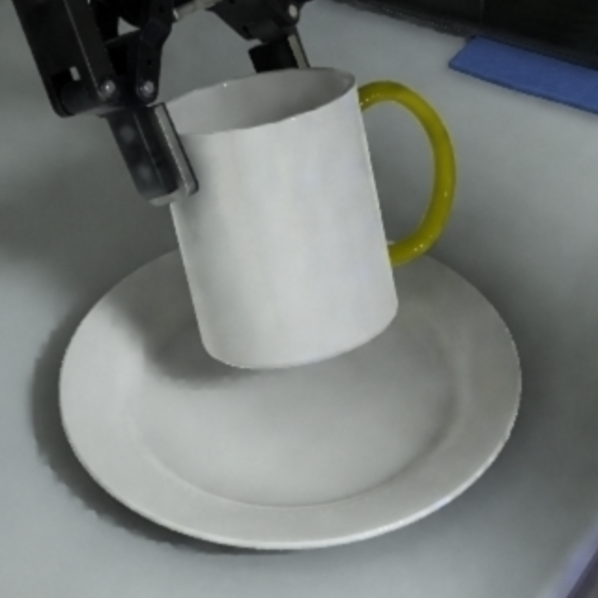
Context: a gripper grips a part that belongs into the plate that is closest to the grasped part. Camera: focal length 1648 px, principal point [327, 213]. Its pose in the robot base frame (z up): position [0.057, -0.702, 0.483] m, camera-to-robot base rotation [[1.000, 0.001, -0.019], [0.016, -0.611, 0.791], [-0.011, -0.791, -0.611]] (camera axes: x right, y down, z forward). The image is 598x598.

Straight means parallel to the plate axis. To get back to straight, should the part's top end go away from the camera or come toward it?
Toward
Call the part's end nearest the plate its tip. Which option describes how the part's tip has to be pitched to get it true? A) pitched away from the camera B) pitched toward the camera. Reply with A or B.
A
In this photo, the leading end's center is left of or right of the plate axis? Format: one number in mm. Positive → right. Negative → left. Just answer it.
5.2
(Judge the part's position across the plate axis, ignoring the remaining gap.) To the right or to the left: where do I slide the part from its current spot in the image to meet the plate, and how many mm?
To the left, 5.2 mm
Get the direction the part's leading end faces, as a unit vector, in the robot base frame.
[0.18, -0.31, -0.93]
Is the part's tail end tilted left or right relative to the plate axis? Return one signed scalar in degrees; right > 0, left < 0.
-10
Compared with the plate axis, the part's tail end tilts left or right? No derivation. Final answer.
Left
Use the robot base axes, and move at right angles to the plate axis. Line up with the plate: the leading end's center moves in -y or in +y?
-y
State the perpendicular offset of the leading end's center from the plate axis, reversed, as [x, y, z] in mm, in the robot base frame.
[-4.8, -8.4, 0.0]
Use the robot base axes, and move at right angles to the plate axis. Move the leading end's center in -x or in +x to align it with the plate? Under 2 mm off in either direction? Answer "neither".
-x
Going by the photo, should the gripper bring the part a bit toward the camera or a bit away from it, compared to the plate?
A bit toward the camera, 8.1 mm.
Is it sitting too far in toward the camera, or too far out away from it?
Too far out away from it
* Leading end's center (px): [301, 327]
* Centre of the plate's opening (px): [289, 367]
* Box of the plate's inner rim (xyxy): [70, 231, 510, 536]
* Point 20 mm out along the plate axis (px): [288, 331]
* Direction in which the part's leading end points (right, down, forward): [0.19, 0.93, 0.32]
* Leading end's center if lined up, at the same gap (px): [288, 341]
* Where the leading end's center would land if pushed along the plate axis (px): [302, 353]
